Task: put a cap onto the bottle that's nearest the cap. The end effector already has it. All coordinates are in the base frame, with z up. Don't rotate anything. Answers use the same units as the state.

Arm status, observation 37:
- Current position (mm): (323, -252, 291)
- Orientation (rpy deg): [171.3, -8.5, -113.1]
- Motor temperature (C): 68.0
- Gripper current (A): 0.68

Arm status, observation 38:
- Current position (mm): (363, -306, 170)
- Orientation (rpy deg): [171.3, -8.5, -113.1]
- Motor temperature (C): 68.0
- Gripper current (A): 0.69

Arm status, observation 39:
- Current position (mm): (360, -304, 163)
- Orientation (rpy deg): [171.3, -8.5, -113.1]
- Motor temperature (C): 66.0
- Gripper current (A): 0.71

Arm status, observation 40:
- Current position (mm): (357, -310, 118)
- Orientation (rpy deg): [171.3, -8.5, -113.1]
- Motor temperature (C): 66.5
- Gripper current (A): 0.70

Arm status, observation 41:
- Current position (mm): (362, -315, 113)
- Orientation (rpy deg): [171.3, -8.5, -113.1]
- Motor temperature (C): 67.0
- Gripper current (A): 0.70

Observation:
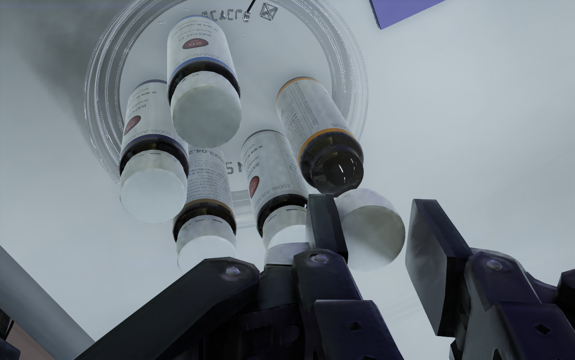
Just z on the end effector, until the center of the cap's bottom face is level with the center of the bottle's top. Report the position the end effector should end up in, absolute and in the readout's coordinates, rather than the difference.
(362, -315, 81)
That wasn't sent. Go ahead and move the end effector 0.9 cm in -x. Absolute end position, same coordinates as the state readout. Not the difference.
(353, -315, 113)
